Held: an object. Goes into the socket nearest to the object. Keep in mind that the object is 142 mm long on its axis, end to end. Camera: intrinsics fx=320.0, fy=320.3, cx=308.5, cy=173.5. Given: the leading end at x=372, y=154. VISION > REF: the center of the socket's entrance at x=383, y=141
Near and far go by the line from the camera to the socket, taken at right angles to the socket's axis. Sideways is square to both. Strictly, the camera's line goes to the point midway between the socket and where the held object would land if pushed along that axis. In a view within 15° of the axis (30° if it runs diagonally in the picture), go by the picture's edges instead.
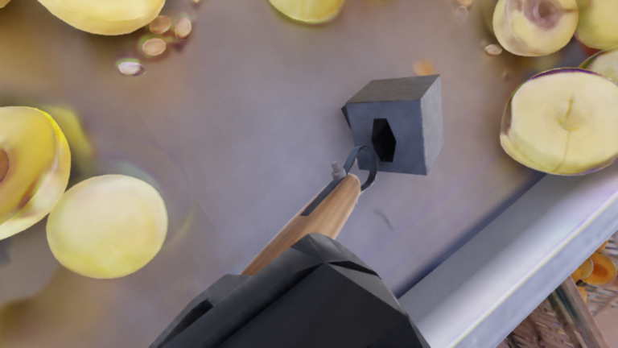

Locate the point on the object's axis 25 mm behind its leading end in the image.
x=350, y=182
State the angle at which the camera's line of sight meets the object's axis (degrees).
39
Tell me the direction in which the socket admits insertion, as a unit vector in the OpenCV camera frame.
[0.53, -0.53, 0.66]
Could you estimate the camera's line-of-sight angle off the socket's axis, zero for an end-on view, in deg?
36
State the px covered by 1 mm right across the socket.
2.1
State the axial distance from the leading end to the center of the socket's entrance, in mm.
3
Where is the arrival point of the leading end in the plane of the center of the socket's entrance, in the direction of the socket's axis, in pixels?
x=374, y=152
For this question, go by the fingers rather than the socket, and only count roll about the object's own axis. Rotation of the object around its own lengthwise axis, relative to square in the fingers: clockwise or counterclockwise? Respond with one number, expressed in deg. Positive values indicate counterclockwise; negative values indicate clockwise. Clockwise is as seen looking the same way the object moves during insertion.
-13
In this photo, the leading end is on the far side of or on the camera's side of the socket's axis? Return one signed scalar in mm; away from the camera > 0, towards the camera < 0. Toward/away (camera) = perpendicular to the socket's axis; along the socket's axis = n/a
8
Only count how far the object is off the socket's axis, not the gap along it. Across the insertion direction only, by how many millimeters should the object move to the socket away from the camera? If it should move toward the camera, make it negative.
-8 mm
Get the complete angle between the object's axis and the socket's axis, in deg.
0
